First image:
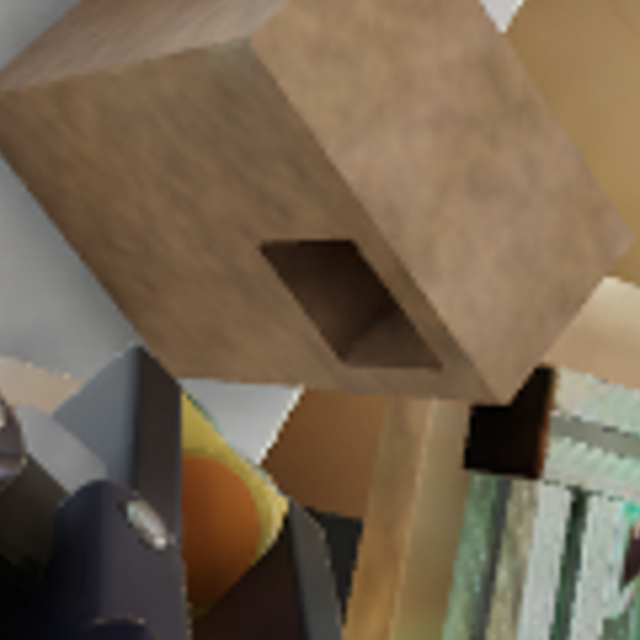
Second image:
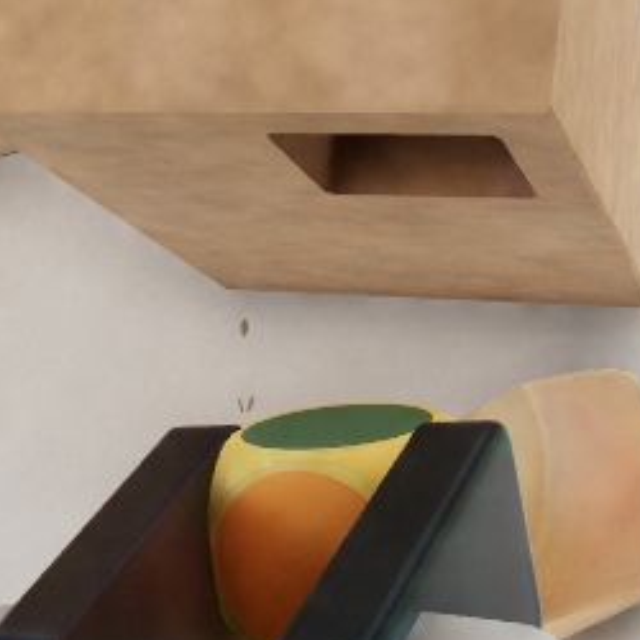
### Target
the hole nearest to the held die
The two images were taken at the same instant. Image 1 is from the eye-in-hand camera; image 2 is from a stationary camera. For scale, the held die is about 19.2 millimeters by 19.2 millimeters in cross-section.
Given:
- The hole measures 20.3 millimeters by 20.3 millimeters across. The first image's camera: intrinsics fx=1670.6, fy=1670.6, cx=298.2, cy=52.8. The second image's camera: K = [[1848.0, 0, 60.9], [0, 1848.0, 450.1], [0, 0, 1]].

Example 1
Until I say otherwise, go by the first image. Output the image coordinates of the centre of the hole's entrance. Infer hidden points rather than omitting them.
(347, 305)
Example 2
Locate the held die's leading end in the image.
(230, 440)
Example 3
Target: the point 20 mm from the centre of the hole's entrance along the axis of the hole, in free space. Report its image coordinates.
(242, 424)
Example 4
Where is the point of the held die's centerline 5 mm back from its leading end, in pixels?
(196, 473)
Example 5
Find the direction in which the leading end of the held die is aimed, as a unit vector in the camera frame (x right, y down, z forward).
[0.72, -0.68, 0.14]
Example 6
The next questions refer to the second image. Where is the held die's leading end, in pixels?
(335, 425)
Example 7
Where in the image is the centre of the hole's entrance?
(405, 167)
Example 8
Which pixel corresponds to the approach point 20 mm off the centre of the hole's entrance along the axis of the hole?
(380, 387)
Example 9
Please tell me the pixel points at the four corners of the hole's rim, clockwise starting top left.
(262, 133), (498, 134), (540, 199), (326, 194)
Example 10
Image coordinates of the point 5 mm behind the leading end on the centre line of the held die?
(341, 481)
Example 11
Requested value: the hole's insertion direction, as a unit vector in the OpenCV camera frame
[0.13, -0.99, 0.09]
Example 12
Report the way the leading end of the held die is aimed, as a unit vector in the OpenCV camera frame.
[-0.13, -0.97, -0.22]
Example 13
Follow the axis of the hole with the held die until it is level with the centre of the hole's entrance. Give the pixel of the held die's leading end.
(367, 151)
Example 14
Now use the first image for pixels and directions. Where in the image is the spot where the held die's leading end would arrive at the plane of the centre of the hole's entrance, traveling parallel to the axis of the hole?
(361, 291)
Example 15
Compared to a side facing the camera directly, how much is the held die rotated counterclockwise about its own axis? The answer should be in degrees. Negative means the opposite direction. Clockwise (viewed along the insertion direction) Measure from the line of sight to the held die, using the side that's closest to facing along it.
-21
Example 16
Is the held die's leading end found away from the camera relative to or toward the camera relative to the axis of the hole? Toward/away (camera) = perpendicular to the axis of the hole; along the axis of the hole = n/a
toward
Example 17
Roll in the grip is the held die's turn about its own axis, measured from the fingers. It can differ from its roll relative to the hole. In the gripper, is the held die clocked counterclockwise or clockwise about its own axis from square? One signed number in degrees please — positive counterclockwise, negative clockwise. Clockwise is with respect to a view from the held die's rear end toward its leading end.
-1
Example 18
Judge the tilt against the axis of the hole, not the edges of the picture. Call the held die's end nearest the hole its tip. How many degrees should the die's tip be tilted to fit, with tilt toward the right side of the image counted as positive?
-4°
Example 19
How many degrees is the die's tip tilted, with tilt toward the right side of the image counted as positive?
4°
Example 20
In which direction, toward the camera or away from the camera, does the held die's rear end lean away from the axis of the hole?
away
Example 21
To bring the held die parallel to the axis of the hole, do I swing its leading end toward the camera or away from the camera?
away
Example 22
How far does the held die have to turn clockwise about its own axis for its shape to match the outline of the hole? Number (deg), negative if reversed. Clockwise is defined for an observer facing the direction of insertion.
+5
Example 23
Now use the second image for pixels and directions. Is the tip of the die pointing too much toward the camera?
Yes
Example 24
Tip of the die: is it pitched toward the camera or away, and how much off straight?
Toward, 20°
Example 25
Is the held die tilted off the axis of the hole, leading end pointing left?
yes
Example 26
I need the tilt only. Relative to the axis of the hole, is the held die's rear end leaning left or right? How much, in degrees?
12 deg right
